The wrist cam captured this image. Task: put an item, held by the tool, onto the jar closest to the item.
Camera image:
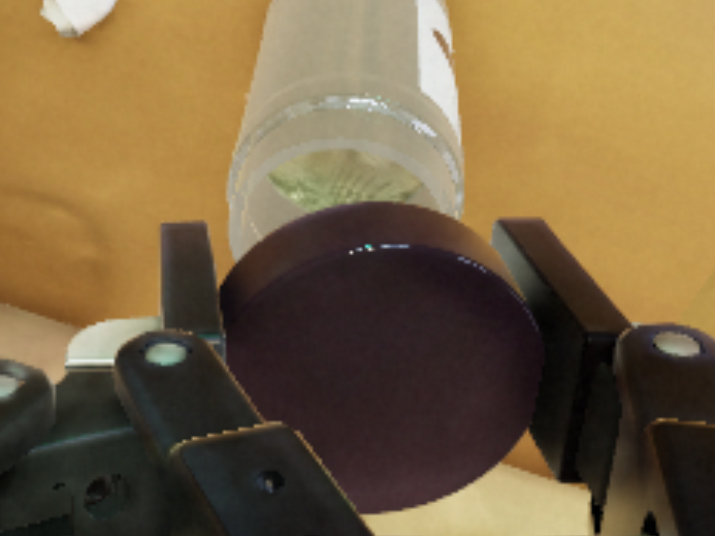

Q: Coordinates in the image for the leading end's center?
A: (361,338)

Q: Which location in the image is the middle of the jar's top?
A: (340,236)

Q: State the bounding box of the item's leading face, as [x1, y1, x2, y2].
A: [204, 199, 520, 460]

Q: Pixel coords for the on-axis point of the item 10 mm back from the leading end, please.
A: (374,382)

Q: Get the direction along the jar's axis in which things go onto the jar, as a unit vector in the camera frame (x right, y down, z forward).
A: [0.19, -0.55, 0.81]

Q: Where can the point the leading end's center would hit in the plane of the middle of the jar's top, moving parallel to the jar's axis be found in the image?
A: (366,205)

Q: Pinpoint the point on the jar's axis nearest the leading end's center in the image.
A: (330,372)

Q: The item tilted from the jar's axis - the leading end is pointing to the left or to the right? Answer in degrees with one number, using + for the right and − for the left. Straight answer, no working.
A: -11

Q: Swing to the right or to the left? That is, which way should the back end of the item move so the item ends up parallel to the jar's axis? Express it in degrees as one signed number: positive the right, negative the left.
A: -11

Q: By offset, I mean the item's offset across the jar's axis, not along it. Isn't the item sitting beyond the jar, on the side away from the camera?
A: No

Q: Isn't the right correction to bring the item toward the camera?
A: No

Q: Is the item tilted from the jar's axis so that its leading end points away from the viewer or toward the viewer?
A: away
